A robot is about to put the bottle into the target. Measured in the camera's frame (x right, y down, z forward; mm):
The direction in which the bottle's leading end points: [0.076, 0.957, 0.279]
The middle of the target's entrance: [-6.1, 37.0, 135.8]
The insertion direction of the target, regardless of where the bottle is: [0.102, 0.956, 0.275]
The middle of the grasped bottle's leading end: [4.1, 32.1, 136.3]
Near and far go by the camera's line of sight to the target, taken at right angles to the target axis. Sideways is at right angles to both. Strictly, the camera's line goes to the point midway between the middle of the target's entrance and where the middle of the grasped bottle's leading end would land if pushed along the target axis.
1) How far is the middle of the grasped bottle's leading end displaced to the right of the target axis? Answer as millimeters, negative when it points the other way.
10.7

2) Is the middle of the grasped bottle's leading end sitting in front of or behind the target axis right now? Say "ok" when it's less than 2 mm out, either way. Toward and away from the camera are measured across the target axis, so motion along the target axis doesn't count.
ok

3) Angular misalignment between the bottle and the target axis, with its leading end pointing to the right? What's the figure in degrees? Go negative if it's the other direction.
-1

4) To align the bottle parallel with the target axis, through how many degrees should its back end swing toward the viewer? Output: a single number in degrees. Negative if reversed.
0
